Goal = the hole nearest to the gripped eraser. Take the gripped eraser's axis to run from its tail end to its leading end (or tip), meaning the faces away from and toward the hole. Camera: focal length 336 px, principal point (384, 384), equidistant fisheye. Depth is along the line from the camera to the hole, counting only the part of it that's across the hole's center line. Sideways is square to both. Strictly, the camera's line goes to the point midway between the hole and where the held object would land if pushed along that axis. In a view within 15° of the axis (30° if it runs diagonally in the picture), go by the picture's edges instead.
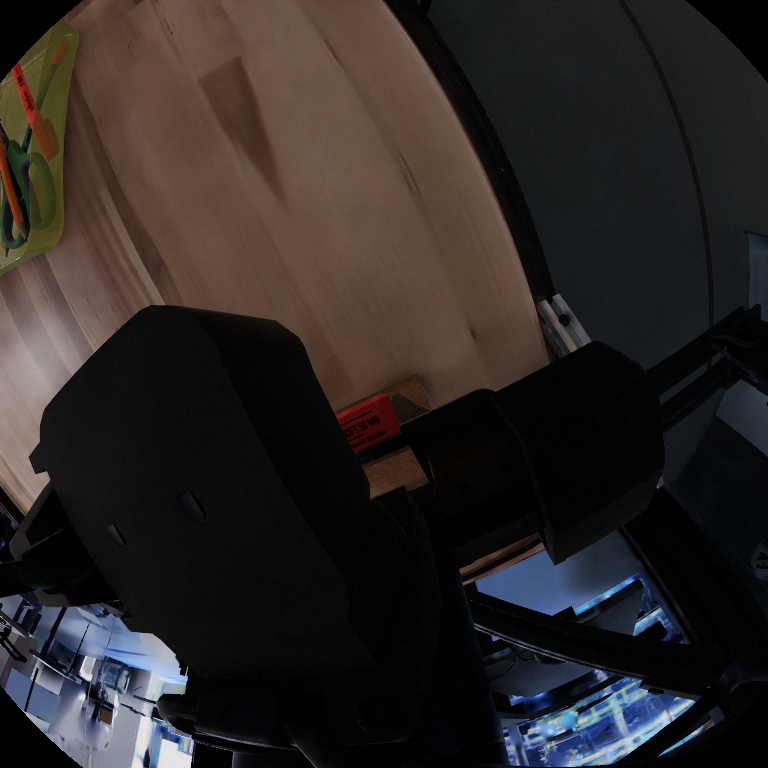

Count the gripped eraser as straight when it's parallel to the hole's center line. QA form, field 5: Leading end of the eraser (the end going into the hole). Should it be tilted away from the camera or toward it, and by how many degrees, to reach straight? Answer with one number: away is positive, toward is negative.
5°
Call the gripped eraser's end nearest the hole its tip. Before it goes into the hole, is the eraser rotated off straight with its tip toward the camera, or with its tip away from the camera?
It's rotated with its tip toward the camera.
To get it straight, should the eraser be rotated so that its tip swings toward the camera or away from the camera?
Away from the camera
